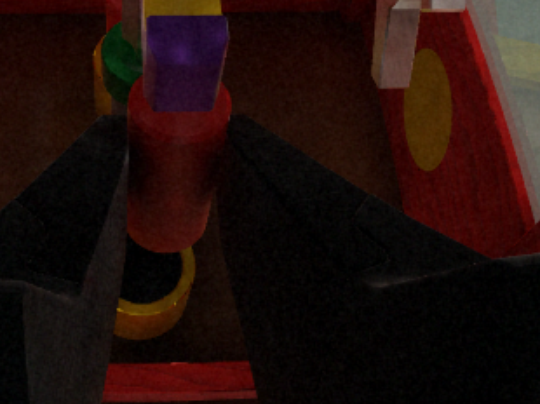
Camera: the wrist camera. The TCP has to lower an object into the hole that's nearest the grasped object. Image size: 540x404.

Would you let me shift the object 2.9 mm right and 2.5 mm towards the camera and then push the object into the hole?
No. That move goes the wrong way. Tilt the object's top 6° towards the camera, pivoting on its lower end. Shift the object 2.9 mm left and 2.5 mm towards the camera. Then guide it straight in.
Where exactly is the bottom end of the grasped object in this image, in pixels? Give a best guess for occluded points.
[164, 218]
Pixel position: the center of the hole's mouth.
[142, 264]
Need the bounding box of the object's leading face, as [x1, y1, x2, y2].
[123, 183, 206, 255]
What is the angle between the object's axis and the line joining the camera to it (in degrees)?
30°
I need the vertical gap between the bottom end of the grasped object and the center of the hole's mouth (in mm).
16.8 mm
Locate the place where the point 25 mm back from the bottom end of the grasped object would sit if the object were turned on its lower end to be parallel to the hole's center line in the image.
[175, 145]
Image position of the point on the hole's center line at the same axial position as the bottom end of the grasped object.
[145, 229]
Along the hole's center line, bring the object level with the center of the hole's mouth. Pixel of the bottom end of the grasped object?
[159, 254]
